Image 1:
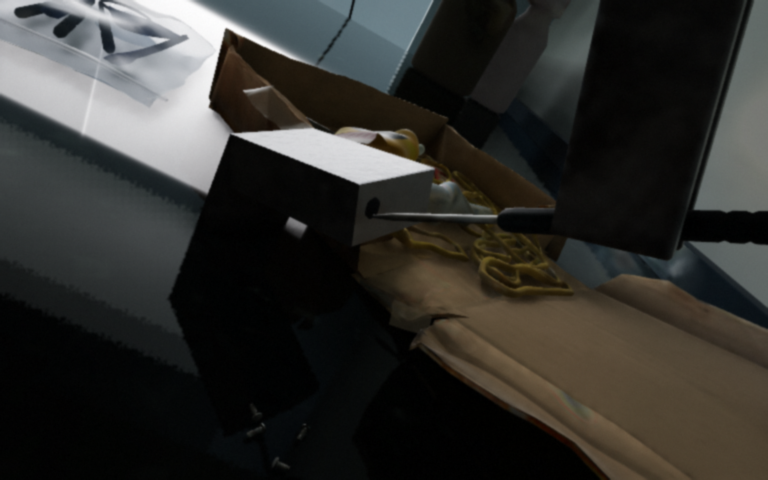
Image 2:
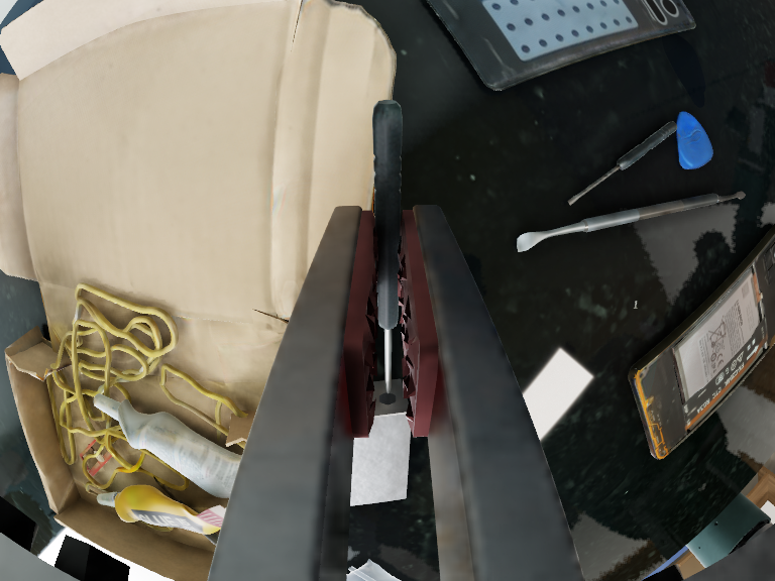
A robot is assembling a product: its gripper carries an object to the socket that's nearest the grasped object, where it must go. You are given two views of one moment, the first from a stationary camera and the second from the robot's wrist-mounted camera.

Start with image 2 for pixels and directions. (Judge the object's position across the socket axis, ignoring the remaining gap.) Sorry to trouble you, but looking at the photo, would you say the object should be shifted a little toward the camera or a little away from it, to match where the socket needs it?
toward

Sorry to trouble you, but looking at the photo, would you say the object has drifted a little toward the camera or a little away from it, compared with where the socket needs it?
away

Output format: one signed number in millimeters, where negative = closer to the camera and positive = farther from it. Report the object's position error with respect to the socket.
1.7

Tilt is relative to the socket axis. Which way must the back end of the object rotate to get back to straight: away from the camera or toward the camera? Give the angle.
Away from the camera, 18°

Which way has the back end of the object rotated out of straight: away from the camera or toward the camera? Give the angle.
Toward the camera, 18°
